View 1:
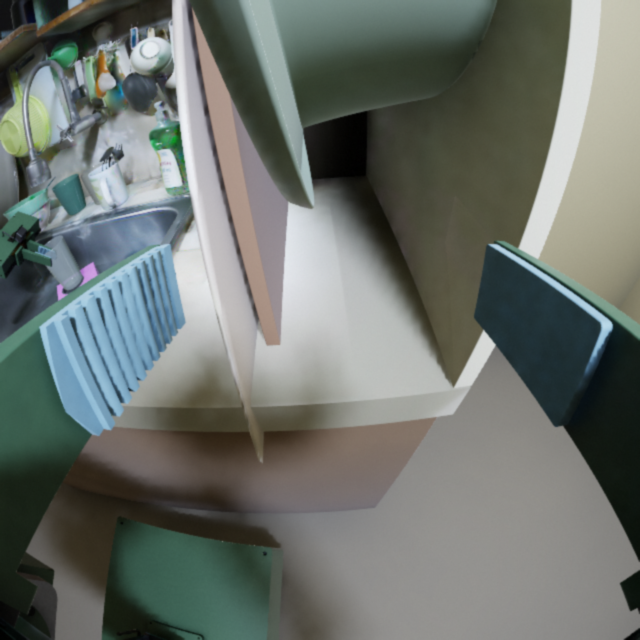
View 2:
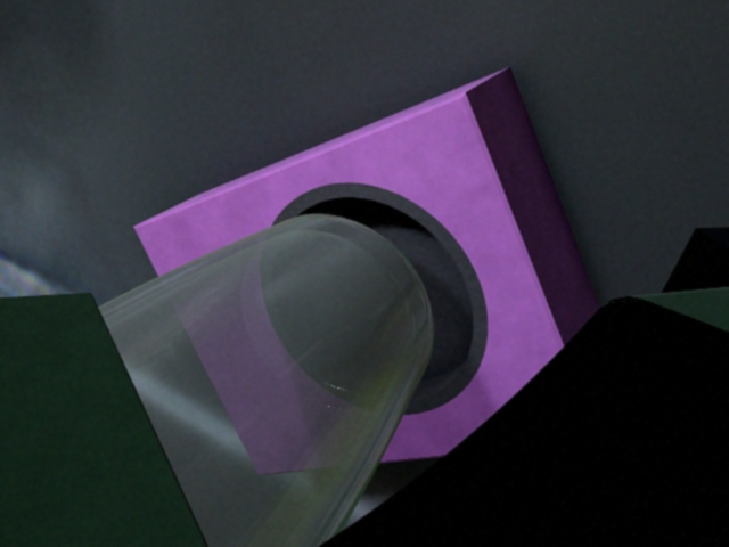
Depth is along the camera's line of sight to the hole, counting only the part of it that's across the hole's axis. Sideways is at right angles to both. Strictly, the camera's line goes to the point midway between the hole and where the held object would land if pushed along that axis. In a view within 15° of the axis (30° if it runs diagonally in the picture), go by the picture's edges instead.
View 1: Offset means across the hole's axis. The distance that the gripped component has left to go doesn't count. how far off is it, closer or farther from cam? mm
closer, 2.8 mm
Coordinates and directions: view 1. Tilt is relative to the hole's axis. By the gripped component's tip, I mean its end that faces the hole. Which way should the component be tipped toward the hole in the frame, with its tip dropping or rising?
dropping
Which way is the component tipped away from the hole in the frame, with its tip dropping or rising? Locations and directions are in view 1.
rising
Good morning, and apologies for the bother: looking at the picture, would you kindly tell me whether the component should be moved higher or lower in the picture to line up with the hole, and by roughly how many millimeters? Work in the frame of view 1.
Lower, by 5.0 mm
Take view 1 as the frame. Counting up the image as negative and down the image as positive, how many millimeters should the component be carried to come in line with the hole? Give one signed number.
+5.0 mm
